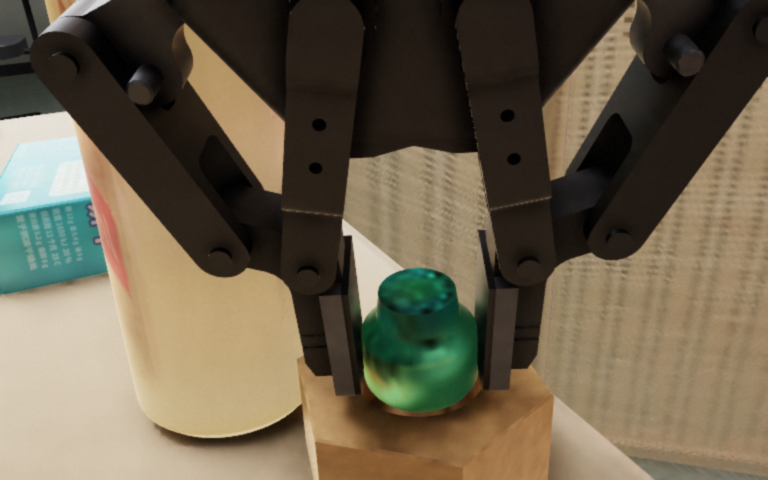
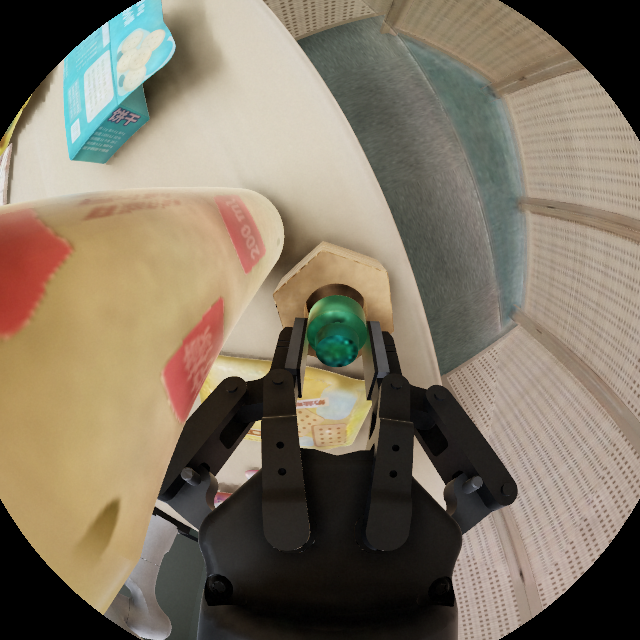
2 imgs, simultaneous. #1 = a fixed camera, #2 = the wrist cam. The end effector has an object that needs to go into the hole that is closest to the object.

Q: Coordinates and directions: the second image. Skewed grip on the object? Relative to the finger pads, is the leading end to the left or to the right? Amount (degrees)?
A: 1° right

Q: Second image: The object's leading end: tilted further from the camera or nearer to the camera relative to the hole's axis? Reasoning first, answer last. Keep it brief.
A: If it were straight, the object would be seen about 26° from end-on
It's seen about 34° from end-on
Its tail end leans 34 - 26 = 8° further from the camera, so its leading end points nearer to the camera
Answer: Nearer

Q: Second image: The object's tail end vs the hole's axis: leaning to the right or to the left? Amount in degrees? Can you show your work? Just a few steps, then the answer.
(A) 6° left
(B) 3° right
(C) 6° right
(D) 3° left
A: Leading end at (336, 318)
20 mm back along its center line: (336, 341)
If it were straight, that would be at (338, 336)
The difference has a component of 1.9 px to the left
At about 2.03 px/mm, that's 1.9 / 2.03 = 0.9 mm
Its tail end leans asin(0.9 / 20) = 3° that way, so its leading end points to the right
Answer: D

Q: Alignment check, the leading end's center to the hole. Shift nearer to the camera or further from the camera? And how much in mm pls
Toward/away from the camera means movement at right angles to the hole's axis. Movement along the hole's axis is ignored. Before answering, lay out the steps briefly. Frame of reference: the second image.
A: The second image: leading end at (336, 318), hole at (335, 314)
The first image: leading end at (421, 371), hole at (418, 374)
Let g be the gap along the axis, d the offset away from the second image's camera, and s the offset to the right in the second image
s ≈ 0.4 mm
In the second image it looks 2.7 mm out along the axis: 0.42 g + 0.91 d = 2.7
In the first image it looks 0.9 mm out along the axis: 0.81 g - 0.58 d + 0.09 s = 0.9
Solving: g = 2.4 mm, d = 1.9 mm
Answer: 1.9 mm nearer
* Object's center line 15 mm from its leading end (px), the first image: (418, 329)
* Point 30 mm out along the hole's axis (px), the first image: (416, 280)
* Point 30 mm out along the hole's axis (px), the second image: (337, 341)
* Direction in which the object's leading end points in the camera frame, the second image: [0.06, -0.56, 0.83]
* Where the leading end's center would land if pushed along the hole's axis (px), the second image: (336, 317)
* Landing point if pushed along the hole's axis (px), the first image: (421, 378)

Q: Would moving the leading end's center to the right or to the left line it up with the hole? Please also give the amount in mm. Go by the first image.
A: 0.7 mm left

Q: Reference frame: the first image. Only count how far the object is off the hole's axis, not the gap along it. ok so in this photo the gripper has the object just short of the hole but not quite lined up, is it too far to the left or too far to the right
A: too far to the right
